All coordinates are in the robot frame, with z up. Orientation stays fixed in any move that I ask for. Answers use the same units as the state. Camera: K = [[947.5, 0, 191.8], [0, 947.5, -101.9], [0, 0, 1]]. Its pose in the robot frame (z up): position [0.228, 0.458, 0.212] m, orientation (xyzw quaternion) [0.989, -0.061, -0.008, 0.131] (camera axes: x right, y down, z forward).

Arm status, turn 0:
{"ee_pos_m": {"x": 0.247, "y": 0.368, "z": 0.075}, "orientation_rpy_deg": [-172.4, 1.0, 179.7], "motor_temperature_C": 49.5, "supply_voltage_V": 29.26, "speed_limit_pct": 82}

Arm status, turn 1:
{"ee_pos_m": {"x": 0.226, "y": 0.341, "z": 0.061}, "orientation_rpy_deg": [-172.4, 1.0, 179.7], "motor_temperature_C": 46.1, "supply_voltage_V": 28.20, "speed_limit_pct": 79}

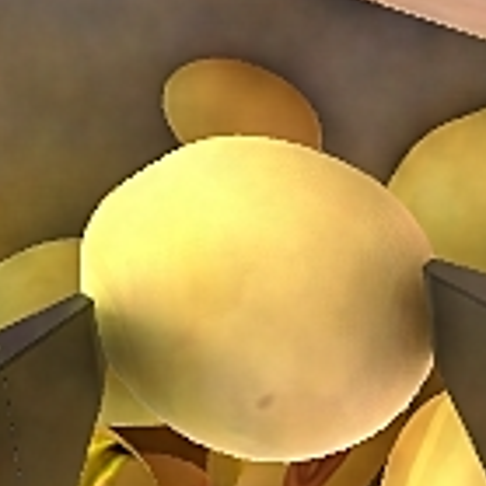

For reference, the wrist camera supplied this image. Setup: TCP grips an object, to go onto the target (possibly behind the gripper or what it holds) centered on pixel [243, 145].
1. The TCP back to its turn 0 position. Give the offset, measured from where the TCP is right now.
{"x": 0.021, "y": 0.027, "z": 0.014}
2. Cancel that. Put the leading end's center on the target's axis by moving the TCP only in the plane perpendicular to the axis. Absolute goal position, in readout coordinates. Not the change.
{"x": 0.225, "y": 0.345, "z": 0.061}
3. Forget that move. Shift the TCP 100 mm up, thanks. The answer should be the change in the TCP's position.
{"x": 0.000, "y": 0.000, "z": 0.100}
